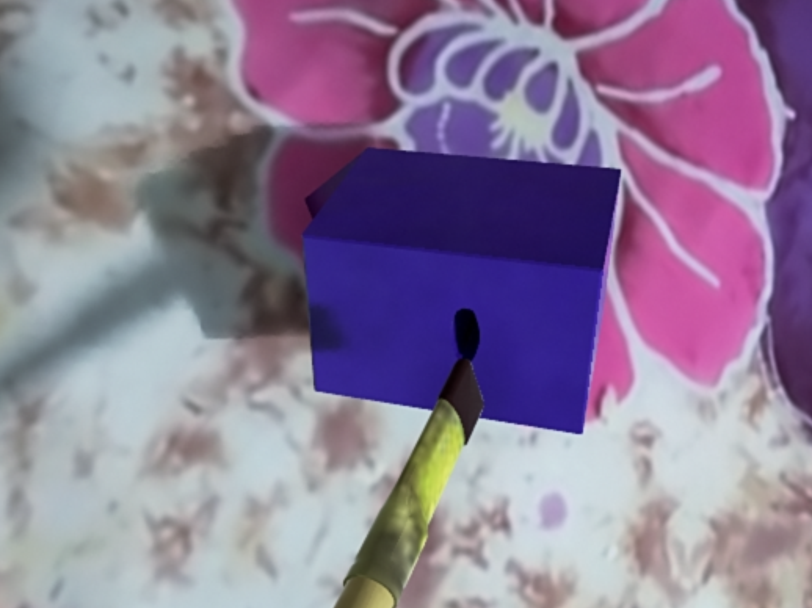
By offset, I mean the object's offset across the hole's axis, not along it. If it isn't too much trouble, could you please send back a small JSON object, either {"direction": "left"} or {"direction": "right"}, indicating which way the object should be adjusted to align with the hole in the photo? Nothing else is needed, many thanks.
{"direction": "left"}
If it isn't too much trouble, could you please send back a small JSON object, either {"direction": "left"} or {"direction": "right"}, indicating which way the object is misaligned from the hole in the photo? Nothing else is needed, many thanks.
{"direction": "right"}
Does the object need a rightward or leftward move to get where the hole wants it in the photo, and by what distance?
Leftward, 3 mm
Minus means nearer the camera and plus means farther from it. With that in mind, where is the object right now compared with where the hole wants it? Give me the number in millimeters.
-4 mm
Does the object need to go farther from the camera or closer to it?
Farther from the camera, by 4 mm.
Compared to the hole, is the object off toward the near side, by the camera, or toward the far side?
Toward the near side, 4 mm.
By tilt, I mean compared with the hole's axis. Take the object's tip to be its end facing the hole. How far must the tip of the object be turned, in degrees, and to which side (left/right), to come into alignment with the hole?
4 degrees, left
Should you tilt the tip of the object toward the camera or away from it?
away
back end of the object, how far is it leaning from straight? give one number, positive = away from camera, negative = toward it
+7°
